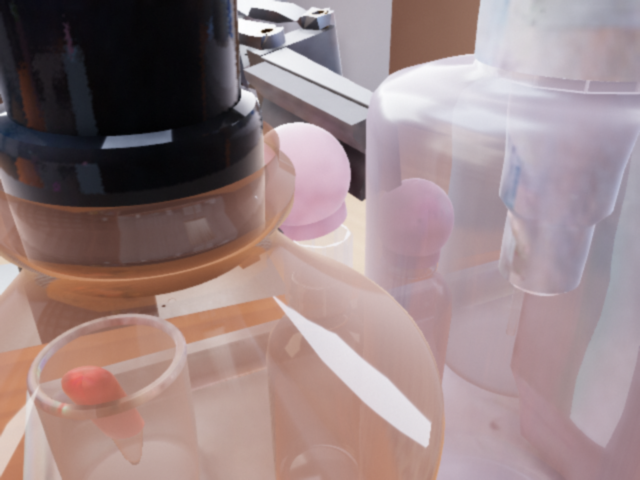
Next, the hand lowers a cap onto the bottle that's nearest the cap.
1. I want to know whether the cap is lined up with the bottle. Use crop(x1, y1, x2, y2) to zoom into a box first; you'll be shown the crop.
crop(220, 100, 420, 300)
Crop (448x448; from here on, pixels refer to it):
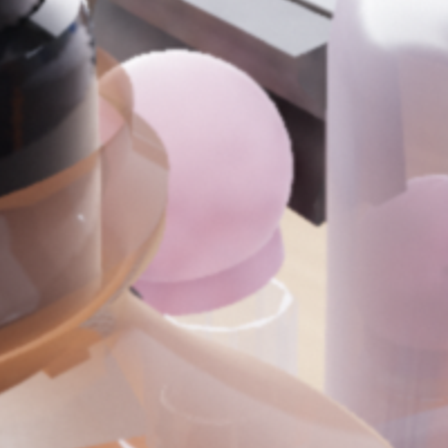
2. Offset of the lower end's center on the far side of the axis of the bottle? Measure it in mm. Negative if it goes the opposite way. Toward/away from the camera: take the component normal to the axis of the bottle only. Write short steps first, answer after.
Lower end at (203, 269), bottle at (219, 297)
Gap along the axis ≈ 4.3 mm
Pushed straight on, it lands at (204, 302)
Its miss has a component of 4.3 px nearer to the camera
Scale that way ≈ 3.82 px/mm
Offset = 4.3 / 3.82 = 1.1 mm
Final answer: -1.1
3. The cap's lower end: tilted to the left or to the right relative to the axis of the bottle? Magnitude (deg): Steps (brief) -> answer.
Lower end at (203, 269)
20 mm back along its center line: (160, 111)
If it were straight, that would be at (199, 100)
The difference has a component of 38.7 px to the left
At about 9.37 px/mm, that's 38.7 / 9.37 = 4.1 mm
Its top leans asin(4.1 / 20) = 12° that way, so its lower end points to the right
Final answer: right, 12 degrees
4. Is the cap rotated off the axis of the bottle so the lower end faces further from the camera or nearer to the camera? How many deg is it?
further, 6 degrees
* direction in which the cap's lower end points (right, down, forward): [0.22, 0.82, 0.53]
